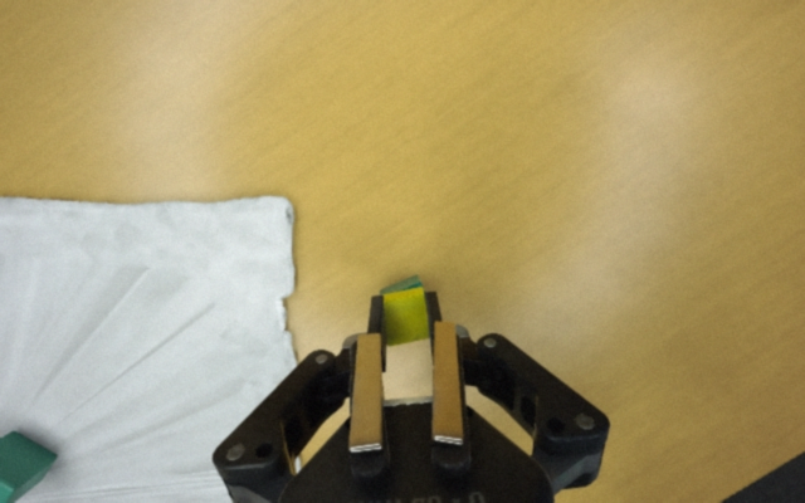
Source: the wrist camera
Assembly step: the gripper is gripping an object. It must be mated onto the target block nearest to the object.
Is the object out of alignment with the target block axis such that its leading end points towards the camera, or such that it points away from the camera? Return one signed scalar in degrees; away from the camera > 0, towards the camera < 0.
-1

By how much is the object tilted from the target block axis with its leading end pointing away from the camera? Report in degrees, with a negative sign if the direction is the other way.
-1

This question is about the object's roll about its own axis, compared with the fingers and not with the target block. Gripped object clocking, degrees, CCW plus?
+6°

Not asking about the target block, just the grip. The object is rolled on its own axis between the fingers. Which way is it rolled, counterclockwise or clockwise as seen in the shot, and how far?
Counterclockwise, 6°

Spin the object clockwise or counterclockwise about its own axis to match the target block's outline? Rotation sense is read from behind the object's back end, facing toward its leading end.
counterclockwise

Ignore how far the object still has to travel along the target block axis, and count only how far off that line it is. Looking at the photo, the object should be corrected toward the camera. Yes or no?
No

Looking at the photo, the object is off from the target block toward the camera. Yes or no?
Yes

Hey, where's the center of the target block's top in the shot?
(407, 310)

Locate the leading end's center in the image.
(405, 311)

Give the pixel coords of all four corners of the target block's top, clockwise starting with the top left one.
(378, 299), (420, 281), (437, 320), (395, 338)

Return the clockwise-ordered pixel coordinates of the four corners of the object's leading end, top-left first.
(379, 295), (422, 286), (431, 328), (388, 336)

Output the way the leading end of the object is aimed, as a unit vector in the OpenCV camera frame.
[-0.01, -0.16, 0.99]

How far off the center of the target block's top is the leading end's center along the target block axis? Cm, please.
Unclear at this size: about 0.30 to 2.80 cm. A closer look would help.

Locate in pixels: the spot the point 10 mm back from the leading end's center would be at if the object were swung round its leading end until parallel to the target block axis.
(406, 317)

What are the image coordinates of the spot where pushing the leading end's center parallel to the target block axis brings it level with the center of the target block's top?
(403, 303)

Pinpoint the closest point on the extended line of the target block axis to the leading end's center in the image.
(409, 319)
